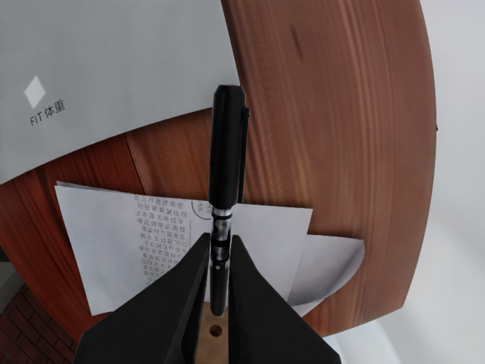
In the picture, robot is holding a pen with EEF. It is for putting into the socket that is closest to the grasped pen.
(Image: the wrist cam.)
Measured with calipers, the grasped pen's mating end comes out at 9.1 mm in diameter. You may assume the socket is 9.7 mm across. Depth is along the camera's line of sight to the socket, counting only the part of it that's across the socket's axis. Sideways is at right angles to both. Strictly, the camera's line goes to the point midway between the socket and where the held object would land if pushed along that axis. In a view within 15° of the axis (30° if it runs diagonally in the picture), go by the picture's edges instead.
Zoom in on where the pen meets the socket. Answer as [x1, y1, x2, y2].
[150, 264, 250, 364]
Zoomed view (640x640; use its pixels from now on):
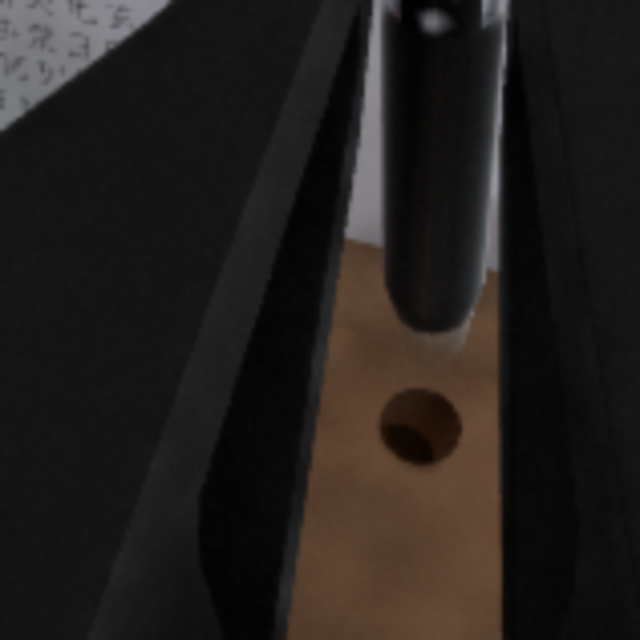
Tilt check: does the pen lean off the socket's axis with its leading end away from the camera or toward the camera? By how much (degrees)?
toward, 9°
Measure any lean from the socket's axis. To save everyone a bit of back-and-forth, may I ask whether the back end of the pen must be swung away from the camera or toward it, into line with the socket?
Toward
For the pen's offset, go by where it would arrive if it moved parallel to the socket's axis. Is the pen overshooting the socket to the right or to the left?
left
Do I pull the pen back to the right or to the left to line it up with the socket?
right
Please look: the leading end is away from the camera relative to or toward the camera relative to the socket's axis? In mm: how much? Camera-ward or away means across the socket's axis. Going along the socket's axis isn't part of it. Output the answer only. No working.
toward, 1.5 mm
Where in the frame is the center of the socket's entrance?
(420, 426)
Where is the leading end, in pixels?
(431, 378)
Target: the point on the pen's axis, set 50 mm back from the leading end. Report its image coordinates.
(440, 66)
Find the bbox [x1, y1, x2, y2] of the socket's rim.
[379, 388, 461, 464]
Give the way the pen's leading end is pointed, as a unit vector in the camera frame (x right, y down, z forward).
[-0.09, 0.91, 0.41]
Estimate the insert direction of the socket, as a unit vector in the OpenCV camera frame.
[-0.26, 0.75, 0.61]
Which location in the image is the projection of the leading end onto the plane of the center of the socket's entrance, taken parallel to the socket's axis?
(398, 425)
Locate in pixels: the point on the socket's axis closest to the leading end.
(455, 378)
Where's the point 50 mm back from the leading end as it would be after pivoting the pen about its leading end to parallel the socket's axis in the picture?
(543, 208)
